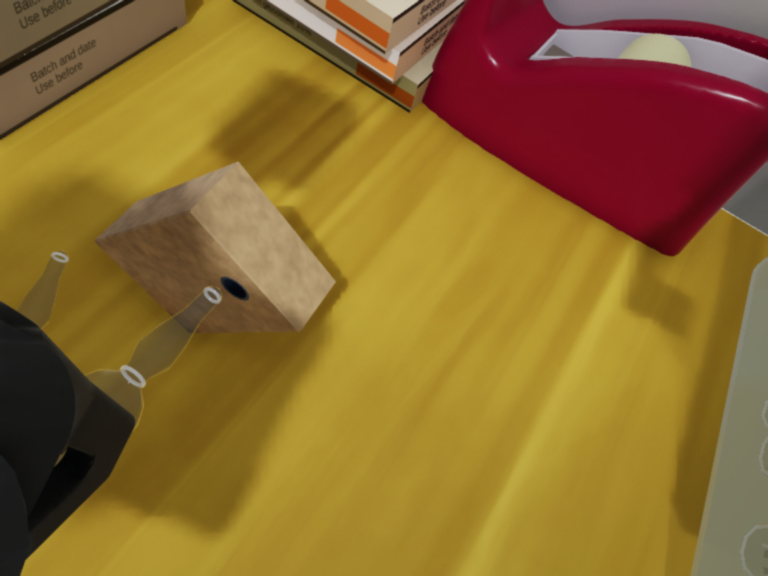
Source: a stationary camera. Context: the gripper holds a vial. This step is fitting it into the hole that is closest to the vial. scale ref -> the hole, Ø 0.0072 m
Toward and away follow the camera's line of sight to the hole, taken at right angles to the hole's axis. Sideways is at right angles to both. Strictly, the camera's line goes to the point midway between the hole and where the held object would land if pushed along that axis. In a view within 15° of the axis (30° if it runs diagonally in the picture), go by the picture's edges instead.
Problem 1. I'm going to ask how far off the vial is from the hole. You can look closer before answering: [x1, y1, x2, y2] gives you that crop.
[130, 240, 290, 400]
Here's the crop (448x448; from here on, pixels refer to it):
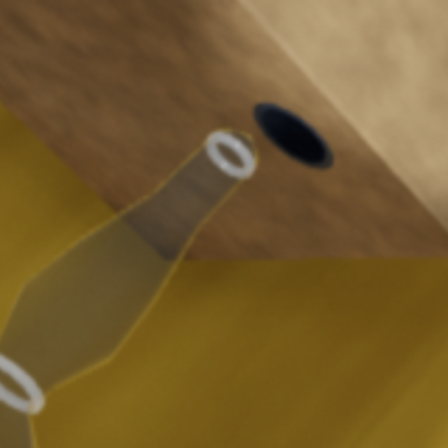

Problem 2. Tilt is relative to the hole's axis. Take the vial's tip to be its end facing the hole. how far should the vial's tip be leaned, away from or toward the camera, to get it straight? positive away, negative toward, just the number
-8°

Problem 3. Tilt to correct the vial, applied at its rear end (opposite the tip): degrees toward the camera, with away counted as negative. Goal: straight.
-8°

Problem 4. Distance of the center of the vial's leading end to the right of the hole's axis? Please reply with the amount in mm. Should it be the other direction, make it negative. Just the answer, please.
-3

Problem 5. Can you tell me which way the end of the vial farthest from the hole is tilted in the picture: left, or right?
Left

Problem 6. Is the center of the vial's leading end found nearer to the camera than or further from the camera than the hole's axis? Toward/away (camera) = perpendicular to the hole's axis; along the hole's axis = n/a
Further

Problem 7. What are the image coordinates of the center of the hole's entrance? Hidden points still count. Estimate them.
(293, 136)

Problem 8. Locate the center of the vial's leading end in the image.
(250, 134)

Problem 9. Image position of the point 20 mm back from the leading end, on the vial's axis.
(107, 281)

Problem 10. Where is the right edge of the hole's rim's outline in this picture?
(324, 161)

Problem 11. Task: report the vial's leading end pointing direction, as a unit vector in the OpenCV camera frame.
[0.44, -0.63, 0.64]

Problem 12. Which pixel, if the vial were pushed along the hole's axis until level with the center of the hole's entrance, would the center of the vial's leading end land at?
(257, 126)
